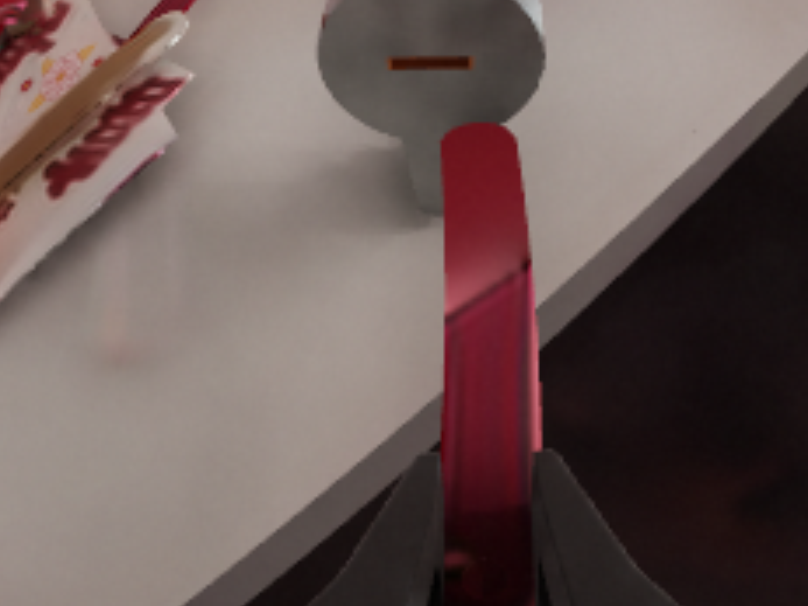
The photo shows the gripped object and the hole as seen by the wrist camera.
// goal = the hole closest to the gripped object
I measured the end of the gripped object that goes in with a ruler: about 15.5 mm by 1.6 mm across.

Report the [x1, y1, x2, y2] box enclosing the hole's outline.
[390, 57, 469, 69]
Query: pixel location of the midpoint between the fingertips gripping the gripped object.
(487, 482)
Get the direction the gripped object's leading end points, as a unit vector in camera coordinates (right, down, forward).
[0.00, -0.77, 0.64]
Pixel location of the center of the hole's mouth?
(430, 63)
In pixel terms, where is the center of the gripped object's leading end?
(479, 125)
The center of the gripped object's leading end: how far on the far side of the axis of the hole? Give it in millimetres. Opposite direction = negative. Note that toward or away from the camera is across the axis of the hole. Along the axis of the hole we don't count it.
0.6
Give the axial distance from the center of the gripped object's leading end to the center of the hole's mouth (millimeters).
18.4 mm
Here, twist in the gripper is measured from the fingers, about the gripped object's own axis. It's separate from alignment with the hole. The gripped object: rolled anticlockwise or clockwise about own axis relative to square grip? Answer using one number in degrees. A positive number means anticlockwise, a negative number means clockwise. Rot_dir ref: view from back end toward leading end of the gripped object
-1
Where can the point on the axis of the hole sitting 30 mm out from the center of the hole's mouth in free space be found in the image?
(424, 163)
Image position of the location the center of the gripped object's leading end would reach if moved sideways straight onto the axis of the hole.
(426, 121)
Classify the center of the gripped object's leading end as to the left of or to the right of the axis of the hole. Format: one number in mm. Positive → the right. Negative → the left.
10.7
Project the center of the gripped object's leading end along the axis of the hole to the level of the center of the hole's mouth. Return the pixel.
(479, 66)
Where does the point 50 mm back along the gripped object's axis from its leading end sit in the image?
(482, 343)
